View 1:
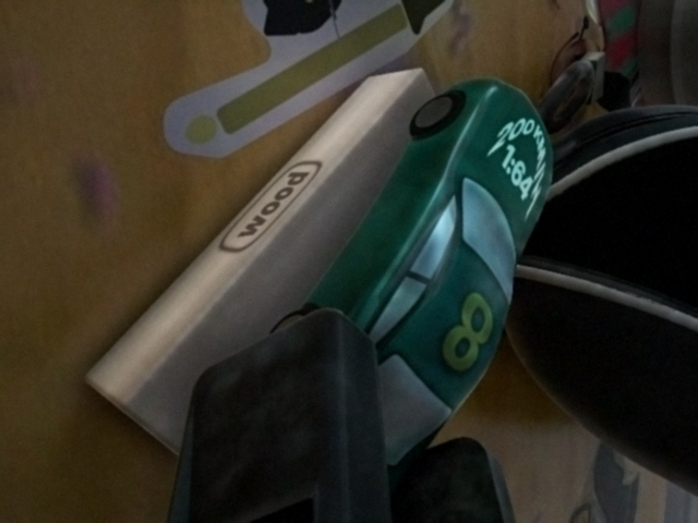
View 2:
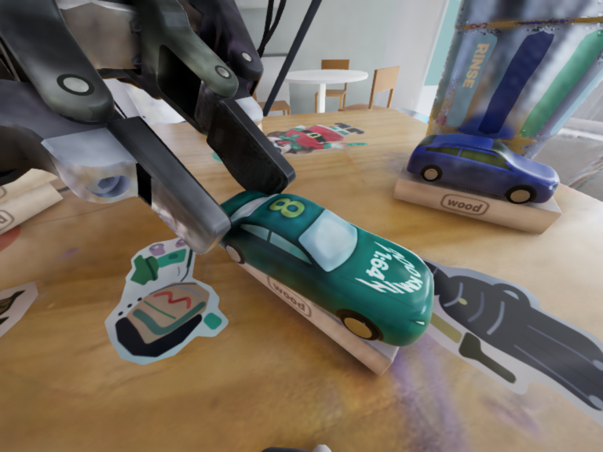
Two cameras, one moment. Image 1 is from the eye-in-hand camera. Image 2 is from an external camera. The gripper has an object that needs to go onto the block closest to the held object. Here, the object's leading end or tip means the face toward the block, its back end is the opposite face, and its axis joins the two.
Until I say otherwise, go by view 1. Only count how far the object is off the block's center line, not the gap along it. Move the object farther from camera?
No

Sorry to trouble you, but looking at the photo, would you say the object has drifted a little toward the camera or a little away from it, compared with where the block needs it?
away

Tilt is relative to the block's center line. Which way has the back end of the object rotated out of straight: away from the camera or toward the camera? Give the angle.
Toward the camera, 2°

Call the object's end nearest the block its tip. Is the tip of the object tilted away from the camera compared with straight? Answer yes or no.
yes

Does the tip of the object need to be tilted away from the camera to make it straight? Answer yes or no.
no

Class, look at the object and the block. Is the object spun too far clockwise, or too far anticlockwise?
anticlockwise

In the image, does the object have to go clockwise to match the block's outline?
Yes.
